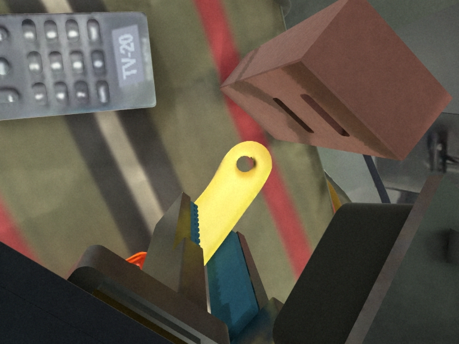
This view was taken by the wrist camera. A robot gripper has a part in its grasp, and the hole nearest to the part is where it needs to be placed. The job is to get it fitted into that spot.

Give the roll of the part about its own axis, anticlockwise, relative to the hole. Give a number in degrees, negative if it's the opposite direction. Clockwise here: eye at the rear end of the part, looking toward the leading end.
19
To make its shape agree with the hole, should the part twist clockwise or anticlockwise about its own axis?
Clockwise
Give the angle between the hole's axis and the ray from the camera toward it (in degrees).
76°
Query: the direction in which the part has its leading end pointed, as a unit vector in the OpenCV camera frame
[0.57, -0.82, 0.03]
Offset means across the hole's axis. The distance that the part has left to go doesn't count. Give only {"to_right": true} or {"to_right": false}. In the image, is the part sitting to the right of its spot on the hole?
{"to_right": false}
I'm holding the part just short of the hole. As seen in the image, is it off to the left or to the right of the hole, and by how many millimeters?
To the left, 2 mm
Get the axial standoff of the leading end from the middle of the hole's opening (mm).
17 mm
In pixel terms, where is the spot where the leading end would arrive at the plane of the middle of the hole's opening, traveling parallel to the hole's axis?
(289, 111)
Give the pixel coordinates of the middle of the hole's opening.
(293, 115)
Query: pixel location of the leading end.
(262, 145)
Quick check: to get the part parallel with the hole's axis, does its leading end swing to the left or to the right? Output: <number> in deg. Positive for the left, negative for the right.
-4
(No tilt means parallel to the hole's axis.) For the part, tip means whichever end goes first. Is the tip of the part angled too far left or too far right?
Too far left
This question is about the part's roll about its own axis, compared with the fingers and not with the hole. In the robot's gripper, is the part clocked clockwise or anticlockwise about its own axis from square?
Anticlockwise
